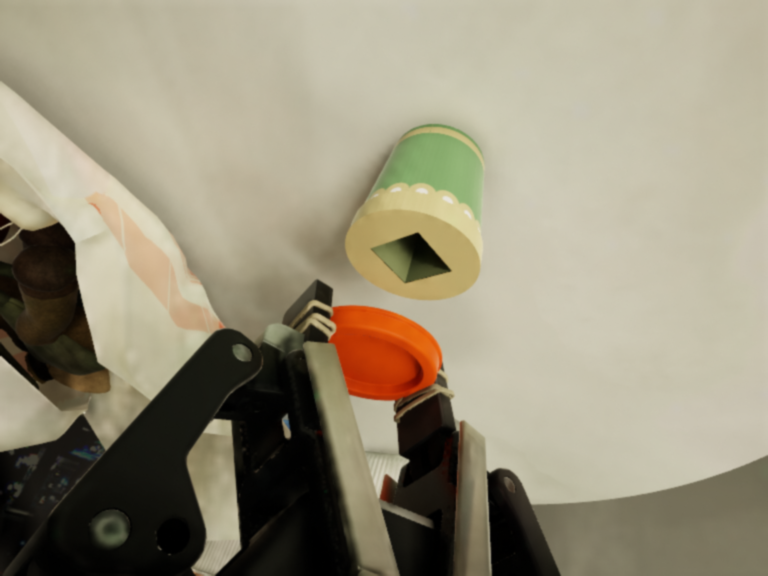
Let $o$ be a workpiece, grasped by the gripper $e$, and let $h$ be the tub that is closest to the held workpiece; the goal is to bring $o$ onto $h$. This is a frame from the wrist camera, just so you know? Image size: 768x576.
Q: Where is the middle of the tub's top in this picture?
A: (410, 259)
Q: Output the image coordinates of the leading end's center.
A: (370, 349)
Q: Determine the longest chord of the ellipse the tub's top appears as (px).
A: 138
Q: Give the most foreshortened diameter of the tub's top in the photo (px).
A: 86
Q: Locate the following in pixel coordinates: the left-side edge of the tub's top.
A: (344, 240)
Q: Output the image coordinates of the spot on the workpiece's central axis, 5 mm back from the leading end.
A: (367, 361)
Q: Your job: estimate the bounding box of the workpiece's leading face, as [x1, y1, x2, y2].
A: [300, 304, 442, 385]
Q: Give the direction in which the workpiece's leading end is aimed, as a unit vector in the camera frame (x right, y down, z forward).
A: [0.17, -0.76, 0.63]
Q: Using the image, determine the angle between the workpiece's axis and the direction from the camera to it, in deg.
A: 58
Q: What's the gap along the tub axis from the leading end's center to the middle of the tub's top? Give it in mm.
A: 22.4 mm
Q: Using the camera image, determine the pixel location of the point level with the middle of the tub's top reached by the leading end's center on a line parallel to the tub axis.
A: (385, 299)
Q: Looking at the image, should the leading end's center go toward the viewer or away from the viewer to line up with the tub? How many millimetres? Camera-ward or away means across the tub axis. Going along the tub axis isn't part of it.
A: 28.4 mm toward
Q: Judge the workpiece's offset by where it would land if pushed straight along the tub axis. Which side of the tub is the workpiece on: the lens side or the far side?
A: the far side
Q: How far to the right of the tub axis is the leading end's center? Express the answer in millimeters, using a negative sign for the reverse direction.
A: -4.7
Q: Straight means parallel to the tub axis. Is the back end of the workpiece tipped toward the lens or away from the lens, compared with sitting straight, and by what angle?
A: Toward the lens, 5°
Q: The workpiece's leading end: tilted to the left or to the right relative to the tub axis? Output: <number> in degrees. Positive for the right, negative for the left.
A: -4
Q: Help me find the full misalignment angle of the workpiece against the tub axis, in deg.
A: 6
